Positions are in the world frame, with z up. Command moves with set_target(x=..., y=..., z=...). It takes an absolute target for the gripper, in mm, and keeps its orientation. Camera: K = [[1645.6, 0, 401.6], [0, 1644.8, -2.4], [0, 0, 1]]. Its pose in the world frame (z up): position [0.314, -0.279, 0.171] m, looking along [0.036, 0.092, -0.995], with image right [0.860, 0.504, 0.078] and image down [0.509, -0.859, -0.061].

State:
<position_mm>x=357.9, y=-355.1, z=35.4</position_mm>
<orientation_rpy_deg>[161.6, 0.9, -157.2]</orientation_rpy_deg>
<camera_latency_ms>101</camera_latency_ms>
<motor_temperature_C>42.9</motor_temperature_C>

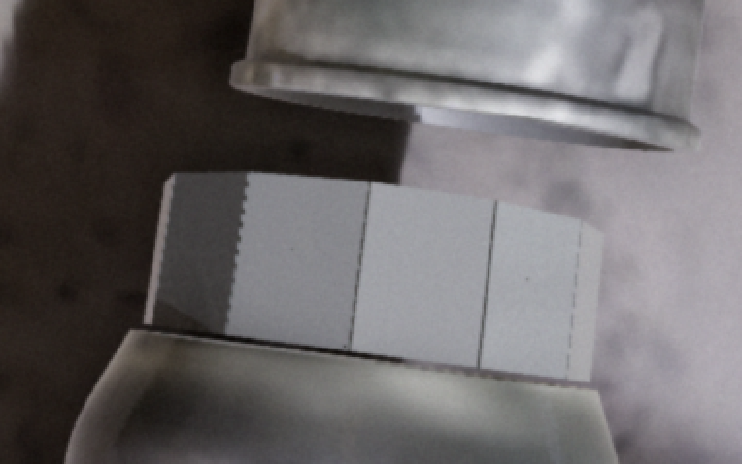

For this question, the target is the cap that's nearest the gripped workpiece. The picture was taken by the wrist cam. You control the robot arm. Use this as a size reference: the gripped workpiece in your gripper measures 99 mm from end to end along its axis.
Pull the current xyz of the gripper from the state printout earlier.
x=357.9, y=-355.1, z=35.4

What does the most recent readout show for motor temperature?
42.9 C

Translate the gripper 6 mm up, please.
set_target(x=357.9, y=-355.1, z=41.4)
